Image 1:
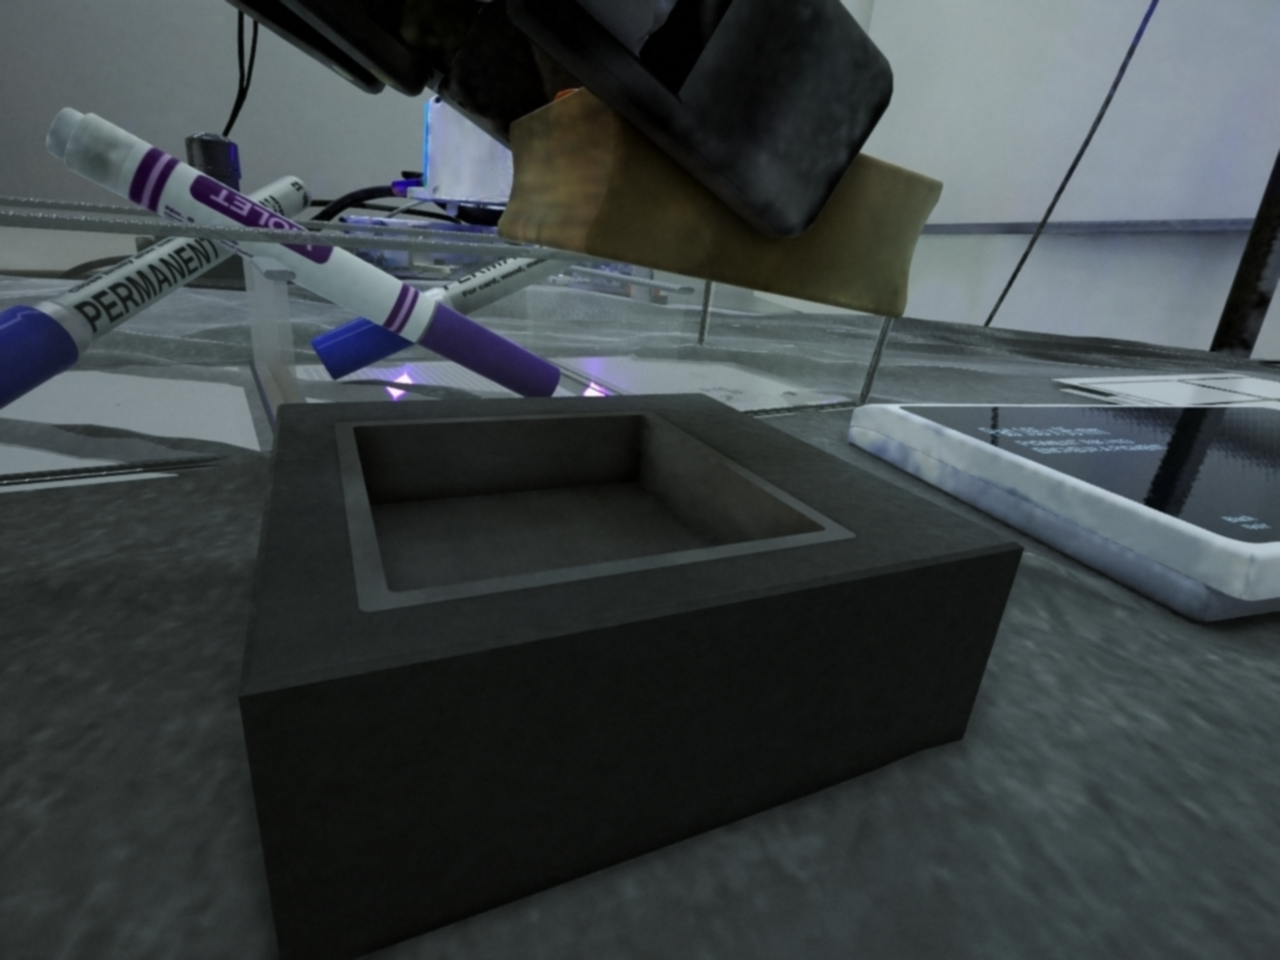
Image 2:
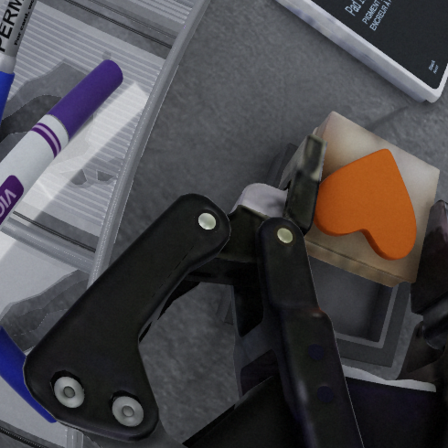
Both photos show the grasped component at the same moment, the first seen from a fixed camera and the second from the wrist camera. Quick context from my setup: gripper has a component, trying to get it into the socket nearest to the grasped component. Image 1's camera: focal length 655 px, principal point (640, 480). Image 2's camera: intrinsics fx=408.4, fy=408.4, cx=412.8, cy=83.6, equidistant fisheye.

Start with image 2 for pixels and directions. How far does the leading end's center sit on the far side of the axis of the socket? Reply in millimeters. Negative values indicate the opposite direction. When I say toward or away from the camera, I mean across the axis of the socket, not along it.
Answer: -3.2
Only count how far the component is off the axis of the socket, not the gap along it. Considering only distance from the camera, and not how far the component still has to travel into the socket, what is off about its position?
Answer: It is too close to the camera
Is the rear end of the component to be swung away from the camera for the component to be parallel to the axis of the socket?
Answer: No
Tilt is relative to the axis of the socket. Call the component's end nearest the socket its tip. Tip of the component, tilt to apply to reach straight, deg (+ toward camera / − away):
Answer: -3°
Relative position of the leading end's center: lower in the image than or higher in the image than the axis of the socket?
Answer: Higher
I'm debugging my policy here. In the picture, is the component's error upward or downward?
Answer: Upward
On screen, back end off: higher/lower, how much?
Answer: Higher, 6°
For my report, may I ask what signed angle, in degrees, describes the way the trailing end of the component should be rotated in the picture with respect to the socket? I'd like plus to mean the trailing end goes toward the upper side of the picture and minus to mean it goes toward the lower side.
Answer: -6°
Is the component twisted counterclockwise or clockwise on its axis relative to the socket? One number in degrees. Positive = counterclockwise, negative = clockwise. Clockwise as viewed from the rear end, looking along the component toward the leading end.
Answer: -3
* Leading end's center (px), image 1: (678, 274)
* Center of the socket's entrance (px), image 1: (561, 471)
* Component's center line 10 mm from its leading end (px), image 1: (691, 207)
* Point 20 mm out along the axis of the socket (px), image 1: (568, 324)
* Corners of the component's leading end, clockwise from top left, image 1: (495, 236), (585, 254), (904, 320), (727, 284)
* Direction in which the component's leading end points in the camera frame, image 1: [-0.19, 0.93, 0.30]
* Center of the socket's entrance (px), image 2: (341, 276)
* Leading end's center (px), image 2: (350, 208)
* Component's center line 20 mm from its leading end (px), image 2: (376, 195)
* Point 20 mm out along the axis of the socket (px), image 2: (361, 277)
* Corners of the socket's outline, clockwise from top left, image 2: (304, 202), (404, 242), (378, 342), (268, 311)
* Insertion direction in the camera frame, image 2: [-0.54, 0.38, 0.75]
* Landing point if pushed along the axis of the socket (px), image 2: (326, 216)
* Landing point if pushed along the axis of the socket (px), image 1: (662, 432)
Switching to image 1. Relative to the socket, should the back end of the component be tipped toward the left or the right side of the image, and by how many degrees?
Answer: Toward the left side, 6 degrees
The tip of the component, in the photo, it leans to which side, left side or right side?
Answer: left
